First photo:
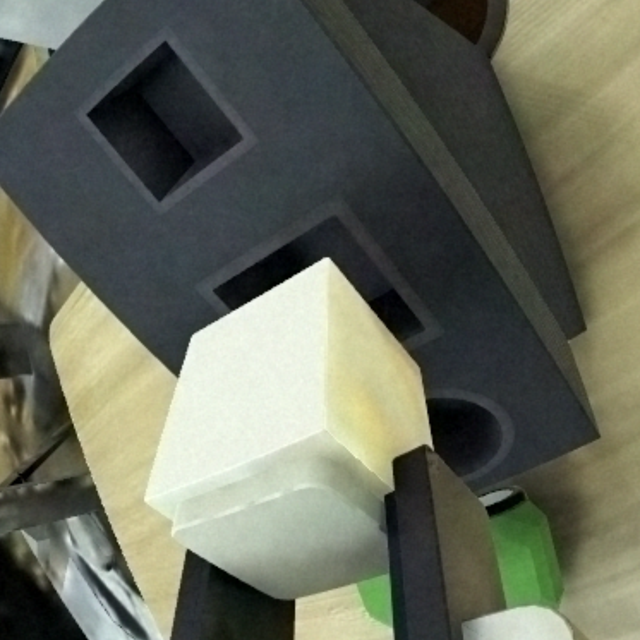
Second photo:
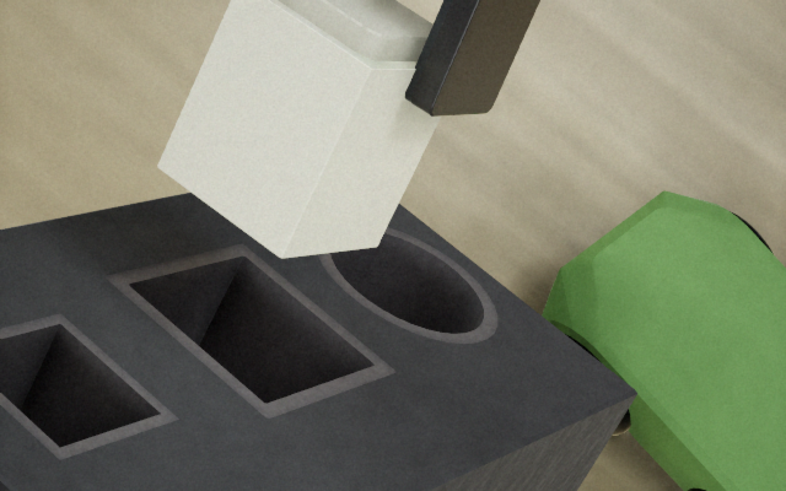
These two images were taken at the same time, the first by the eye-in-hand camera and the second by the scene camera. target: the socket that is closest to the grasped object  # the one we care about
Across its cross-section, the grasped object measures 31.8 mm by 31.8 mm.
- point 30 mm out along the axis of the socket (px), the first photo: (299, 401)
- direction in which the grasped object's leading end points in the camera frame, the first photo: [0.00, -0.47, 0.88]
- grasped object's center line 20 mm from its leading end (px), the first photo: (303, 432)
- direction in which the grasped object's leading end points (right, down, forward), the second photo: [-0.42, 0.85, 0.33]

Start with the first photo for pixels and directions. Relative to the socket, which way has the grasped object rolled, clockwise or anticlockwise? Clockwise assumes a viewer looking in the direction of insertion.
clockwise

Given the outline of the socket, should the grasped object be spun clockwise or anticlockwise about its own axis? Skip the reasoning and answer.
anticlockwise
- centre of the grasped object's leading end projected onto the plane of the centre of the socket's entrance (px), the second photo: (215, 313)

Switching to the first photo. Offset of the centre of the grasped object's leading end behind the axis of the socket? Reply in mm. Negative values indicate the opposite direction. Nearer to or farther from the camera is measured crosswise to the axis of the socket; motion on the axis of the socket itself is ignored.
-8.0

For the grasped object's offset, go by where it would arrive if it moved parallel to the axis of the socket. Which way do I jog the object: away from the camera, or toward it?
away
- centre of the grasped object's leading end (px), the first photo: (307, 353)
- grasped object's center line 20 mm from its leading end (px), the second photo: (312, 114)
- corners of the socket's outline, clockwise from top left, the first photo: (211, 290), (335, 213), (426, 329), (305, 388)
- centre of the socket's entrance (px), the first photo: (318, 310)

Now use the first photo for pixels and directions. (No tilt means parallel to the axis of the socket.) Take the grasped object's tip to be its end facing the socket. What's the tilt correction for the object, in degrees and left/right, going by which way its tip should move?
6° right

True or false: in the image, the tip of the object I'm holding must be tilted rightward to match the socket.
True
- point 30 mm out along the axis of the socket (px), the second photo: (319, 198)
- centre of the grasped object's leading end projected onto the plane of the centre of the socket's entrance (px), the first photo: (322, 282)
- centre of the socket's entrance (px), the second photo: (254, 325)
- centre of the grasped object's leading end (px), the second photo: (268, 208)

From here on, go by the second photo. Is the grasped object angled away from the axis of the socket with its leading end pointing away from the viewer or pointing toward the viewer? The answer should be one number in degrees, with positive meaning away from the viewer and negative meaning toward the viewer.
-6

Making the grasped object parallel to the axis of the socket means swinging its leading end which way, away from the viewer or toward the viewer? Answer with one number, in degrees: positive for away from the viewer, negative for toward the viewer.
6

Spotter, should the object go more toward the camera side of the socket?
No

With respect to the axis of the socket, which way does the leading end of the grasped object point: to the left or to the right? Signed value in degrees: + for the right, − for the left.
2

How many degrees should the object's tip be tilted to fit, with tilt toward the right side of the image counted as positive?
-2°
